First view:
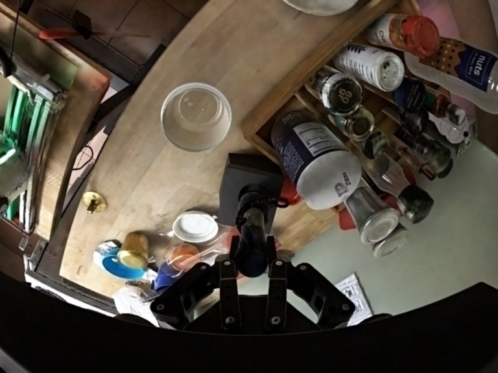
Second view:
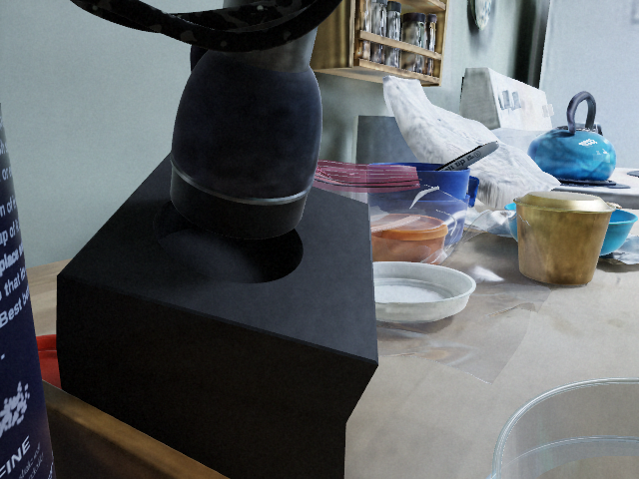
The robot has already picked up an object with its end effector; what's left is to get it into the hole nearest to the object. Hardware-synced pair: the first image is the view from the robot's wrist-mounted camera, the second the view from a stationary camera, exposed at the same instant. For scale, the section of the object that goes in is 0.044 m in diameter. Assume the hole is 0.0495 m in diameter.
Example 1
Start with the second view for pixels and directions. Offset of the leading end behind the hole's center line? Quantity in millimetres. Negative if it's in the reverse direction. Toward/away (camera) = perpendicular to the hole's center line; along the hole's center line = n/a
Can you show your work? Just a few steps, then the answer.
The second view: leading end at (238, 202), hole at (231, 233)
The first view: leading end at (254, 203), hole at (254, 199)
Let g be the gap along the axis, d the offset away from the second view's camera, and s the offset to the right in the second view
s ≈ -0.4 mm
In the second view it looks 10.3 mm out along the axis: 0.83 g + 0.56 d = 10.3
In the first view it looks 6.4 mm out along the axis: 0.35 g + 0.94 d + 0.06 s = 6.4
Solving: g = 10.4 mm, d = 3.0 mm
Answer: 3.0
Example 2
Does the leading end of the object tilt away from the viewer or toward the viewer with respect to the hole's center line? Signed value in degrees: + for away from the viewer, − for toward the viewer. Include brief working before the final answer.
Leading end at (238, 202)
50 mm back along its center line: (265, 42)
If it were straight, that would be at (277, 45)
The difference has a component of 0.2 px toward the viewer
At about 0.79 px/mm, that's 0.2 / 0.79 = 0.3 mm
Its rear end leans asin(0.3 / 50) = 0° that way
Answer: 0
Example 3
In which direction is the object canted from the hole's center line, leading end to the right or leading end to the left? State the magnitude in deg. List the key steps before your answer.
Leading end at (238, 202)
50 mm back along its center line: (265, 42)
If it were straight, that would be at (277, 45)
The difference has a component of 12.2 px to the left
At about 3.82 px/mm, that's 12.2 / 3.82 = 3.2 mm
Its rear end leans asin(3.2 / 50) = 4° that way, so its leading end points to the right
Answer: 4° right
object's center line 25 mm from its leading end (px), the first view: (254, 210)
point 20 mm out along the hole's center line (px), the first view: (253, 204)
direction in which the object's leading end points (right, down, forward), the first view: [0.03, -0.29, 0.96]
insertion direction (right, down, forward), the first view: [0.09, -0.29, 0.95]
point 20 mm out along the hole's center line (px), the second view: (244, 181)
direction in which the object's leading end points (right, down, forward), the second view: [-0.24, 0.81, 0.54]
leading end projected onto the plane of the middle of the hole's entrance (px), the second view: (231, 228)
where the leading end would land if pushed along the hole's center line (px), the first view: (254, 201)
